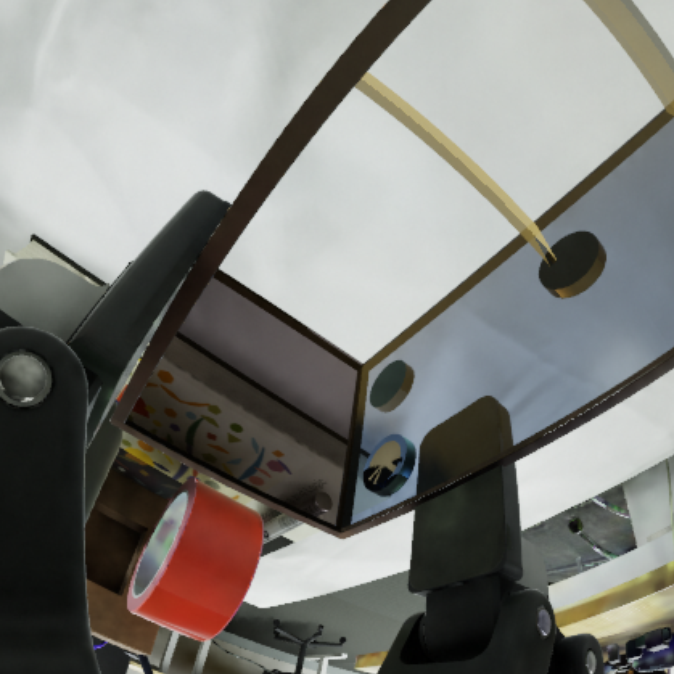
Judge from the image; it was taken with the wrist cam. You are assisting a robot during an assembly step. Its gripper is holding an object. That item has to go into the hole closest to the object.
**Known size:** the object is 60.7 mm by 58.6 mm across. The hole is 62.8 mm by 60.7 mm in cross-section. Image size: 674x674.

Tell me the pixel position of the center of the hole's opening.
(98, 543)
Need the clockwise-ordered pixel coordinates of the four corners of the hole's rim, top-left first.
(79, 490), (148, 528), (122, 596), (46, 557)
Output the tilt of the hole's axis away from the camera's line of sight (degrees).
16°
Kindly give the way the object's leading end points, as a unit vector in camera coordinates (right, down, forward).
[-0.57, 0.51, 0.64]
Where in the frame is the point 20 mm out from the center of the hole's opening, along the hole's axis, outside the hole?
(103, 537)
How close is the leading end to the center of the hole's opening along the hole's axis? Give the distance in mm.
Hard to tell at this size: about 255 to 291 mm. A closer look would settle it.
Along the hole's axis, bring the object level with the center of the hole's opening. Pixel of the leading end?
(91, 563)
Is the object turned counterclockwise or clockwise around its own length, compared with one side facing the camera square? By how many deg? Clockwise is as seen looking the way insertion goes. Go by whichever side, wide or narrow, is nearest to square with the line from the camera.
Counterclockwise, 21°
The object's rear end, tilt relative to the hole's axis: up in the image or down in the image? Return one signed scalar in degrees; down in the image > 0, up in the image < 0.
1
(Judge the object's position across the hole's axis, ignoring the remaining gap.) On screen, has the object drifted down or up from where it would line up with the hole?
Down
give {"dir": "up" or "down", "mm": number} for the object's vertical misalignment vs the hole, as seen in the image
{"dir": "down", "mm": 17.5}
